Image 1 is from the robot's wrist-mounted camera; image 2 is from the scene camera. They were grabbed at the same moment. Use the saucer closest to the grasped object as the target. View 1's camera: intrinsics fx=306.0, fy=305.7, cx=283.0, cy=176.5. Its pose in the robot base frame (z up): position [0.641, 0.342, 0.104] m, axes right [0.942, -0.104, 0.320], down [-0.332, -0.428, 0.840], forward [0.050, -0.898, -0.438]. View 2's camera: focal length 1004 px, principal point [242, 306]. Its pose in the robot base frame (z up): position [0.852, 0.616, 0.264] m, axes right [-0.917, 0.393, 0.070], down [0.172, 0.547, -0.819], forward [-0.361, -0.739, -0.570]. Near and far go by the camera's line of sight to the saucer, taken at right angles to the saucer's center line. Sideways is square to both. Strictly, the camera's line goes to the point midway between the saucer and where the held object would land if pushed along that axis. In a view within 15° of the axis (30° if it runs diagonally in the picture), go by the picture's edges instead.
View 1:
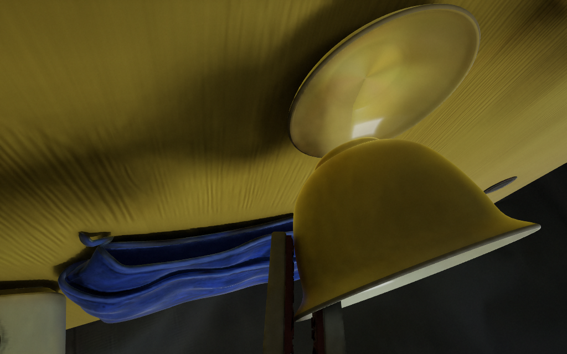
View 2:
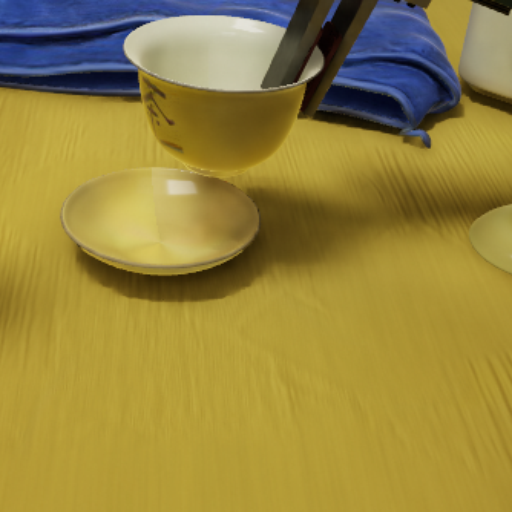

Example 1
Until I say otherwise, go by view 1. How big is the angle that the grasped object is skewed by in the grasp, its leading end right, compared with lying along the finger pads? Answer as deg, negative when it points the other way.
-19

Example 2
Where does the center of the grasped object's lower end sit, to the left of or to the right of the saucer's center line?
left

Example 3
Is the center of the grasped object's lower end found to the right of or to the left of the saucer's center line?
left
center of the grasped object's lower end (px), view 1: [347, 160]
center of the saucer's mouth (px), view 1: [380, 101]
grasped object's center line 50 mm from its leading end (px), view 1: [401, 266]
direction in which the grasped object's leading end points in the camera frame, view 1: [-0.31, -0.84, 0.45]
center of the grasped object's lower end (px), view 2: [216, 161]
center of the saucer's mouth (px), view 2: [161, 212]
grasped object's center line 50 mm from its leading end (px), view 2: [223, 61]
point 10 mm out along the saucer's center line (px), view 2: [162, 194]
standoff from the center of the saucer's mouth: 23.6 mm
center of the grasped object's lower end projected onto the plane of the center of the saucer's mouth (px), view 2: [213, 204]
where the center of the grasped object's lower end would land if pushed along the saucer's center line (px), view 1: [328, 120]
